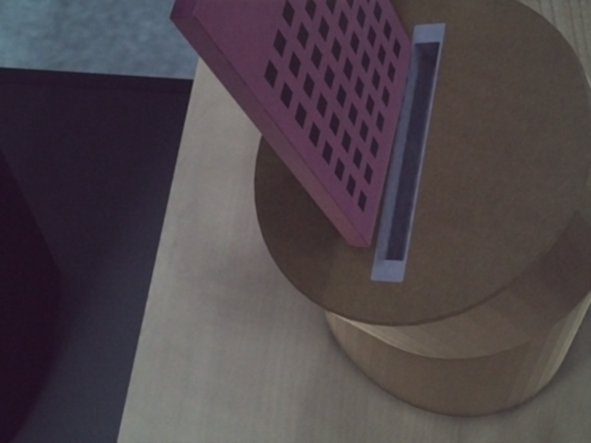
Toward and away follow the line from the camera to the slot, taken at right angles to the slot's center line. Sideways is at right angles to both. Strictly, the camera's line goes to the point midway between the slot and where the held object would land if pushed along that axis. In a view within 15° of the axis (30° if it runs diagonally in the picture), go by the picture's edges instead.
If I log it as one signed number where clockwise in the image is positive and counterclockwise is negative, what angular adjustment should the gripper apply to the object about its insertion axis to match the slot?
2°
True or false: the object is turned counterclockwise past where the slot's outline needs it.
True
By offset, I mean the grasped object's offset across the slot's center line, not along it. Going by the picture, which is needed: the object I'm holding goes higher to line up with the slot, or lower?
higher
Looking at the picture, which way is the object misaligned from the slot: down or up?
Down
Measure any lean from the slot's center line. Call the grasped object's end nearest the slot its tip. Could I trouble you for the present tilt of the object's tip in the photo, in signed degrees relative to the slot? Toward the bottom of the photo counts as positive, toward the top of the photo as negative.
+9°
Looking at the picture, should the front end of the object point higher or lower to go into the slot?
higher
